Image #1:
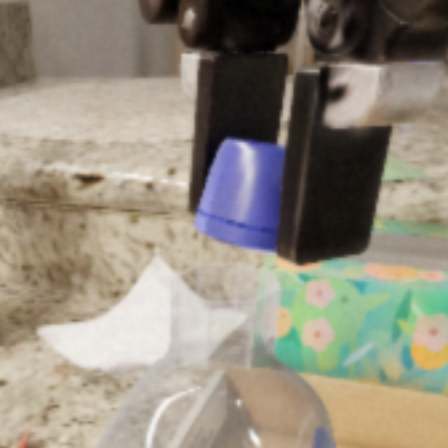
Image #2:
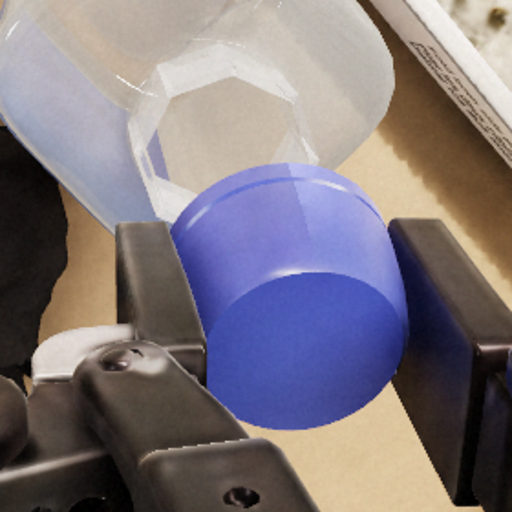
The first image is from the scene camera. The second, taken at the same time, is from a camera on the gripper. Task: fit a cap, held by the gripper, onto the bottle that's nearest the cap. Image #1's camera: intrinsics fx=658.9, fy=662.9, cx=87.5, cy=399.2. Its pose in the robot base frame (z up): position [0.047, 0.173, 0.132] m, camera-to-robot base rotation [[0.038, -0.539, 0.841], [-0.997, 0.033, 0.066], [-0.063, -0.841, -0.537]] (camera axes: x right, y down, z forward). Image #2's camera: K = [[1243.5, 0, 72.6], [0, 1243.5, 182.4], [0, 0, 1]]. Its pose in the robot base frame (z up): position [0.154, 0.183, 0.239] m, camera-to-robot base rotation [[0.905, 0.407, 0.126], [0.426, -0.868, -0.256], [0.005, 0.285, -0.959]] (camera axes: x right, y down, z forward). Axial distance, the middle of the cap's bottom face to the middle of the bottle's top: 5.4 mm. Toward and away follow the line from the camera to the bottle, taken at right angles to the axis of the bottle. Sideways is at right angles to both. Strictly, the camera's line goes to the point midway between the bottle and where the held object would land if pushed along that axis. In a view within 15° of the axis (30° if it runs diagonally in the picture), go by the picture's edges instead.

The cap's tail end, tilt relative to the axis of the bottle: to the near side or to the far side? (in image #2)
Far side
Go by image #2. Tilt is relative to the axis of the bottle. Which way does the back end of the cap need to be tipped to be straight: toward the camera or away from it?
The back end needs to be tipped toward the camera.
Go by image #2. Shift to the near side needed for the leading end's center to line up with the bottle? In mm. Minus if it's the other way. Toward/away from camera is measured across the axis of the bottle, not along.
+14.6
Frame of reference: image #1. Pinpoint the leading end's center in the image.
[257, 241]
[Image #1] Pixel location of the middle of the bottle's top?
[224, 281]
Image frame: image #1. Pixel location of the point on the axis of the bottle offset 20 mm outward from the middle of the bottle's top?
[228, 195]
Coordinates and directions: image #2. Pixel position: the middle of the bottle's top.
[226, 155]
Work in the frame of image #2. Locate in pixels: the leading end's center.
[272, 257]
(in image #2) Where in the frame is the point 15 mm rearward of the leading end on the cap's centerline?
[293, 322]
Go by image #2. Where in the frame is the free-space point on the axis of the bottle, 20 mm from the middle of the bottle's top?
[246, 198]
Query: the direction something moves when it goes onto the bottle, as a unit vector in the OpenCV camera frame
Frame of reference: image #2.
[-0.01, -0.28, 0.96]
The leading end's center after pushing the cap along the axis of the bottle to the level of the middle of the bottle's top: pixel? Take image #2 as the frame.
[266, 244]
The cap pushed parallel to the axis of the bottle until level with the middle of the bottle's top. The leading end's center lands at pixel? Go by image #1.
[256, 262]
